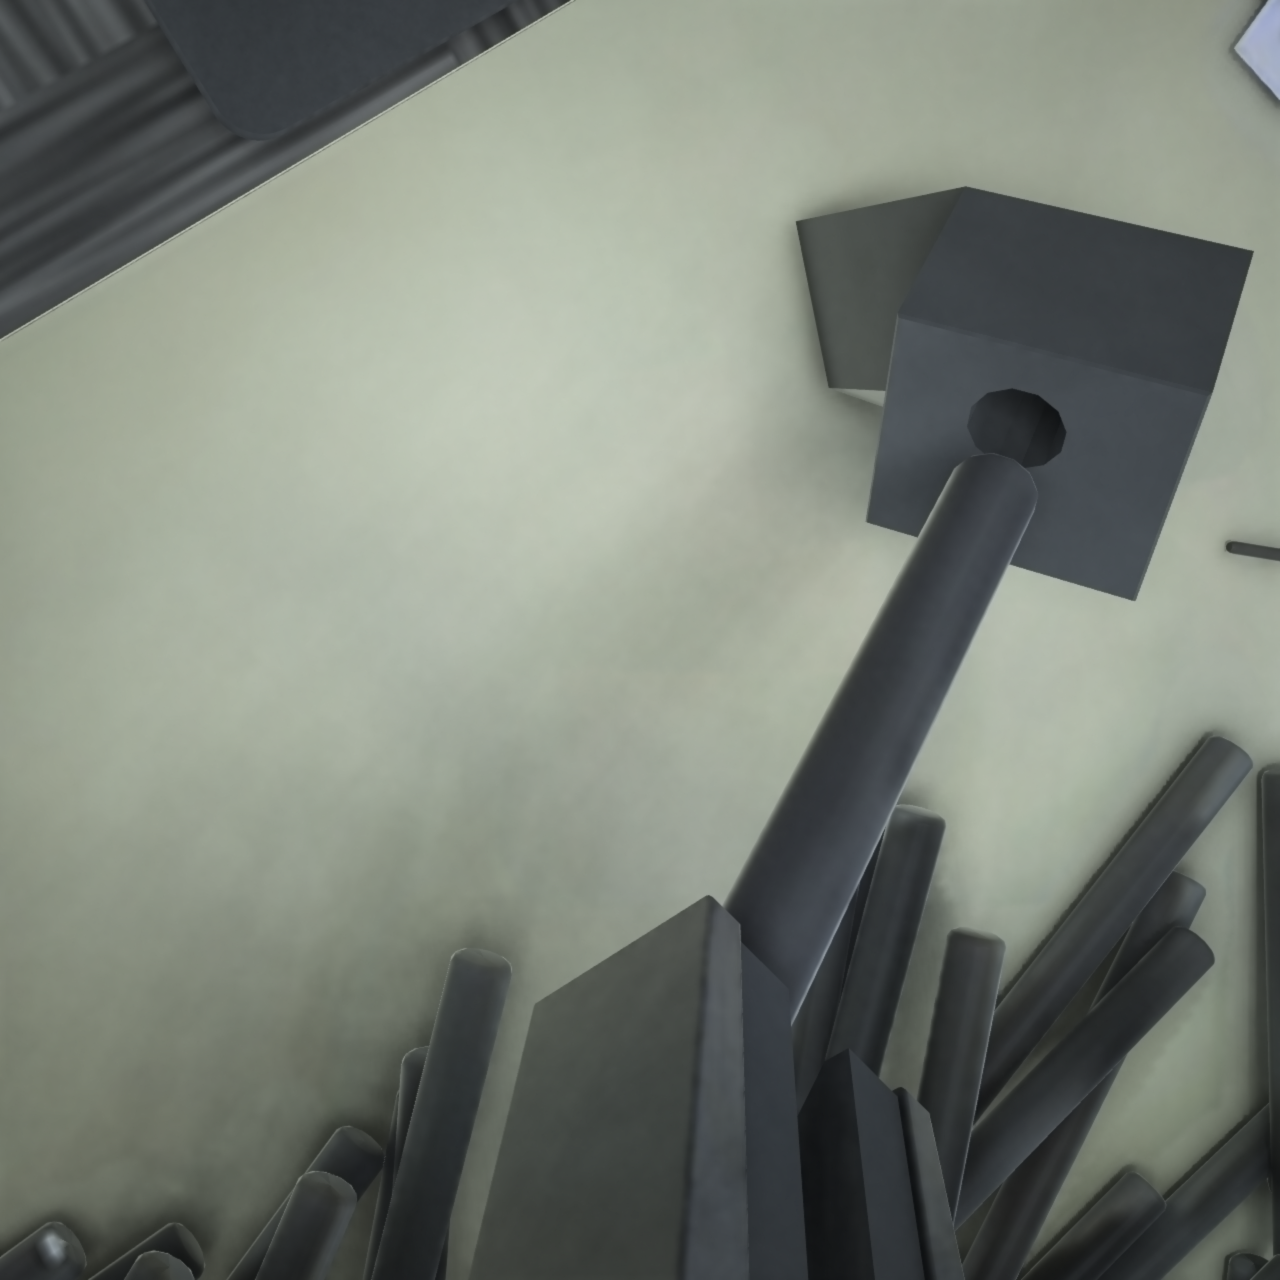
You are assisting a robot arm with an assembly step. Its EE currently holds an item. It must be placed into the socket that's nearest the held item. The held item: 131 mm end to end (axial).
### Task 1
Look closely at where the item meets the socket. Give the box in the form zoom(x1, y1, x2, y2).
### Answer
zoom(750, 290, 1240, 780)
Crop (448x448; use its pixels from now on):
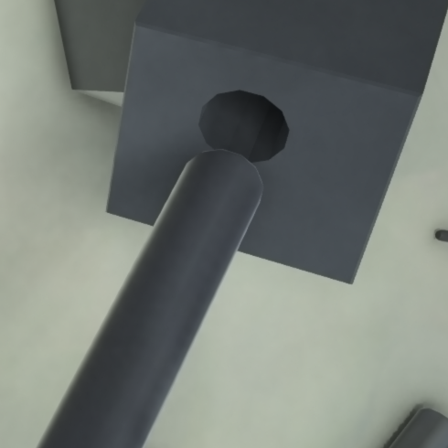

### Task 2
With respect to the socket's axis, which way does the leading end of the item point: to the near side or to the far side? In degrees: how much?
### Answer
near side, 2°

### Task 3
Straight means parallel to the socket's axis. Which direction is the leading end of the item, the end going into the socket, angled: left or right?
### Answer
right

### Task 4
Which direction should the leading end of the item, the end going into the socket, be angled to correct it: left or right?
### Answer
left

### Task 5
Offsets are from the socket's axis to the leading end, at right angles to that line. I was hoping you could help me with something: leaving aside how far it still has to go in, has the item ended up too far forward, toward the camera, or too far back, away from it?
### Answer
forward
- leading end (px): [226, 175]
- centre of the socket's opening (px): [243, 127]
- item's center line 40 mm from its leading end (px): [120, 386]
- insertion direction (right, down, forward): [0.41, -0.69, 0.60]
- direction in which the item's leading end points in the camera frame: [0.46, -0.70, 0.55]
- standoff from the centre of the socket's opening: 17.6 mm
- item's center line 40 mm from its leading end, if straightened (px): [139, 386]
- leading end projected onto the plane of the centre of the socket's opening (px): [258, 99]
